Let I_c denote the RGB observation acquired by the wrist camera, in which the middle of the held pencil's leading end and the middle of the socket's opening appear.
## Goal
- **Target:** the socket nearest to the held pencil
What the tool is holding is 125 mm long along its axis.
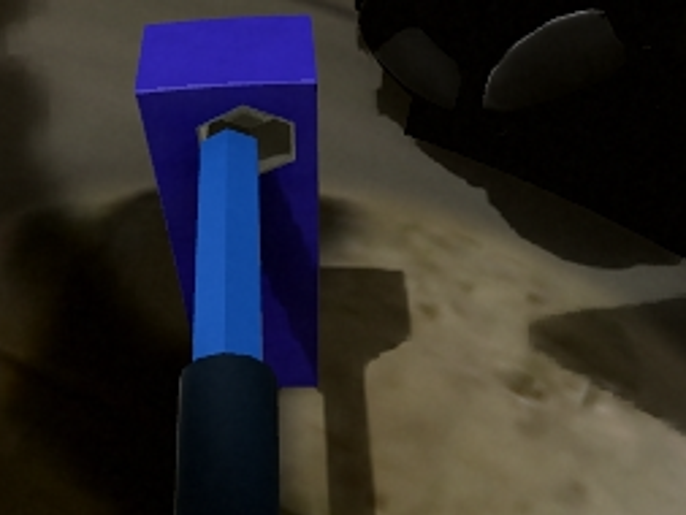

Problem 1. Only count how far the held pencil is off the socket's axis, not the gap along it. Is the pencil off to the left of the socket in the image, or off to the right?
It's off to the left.

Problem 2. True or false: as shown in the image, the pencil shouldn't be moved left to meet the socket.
True

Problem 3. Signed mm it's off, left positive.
2.5 mm
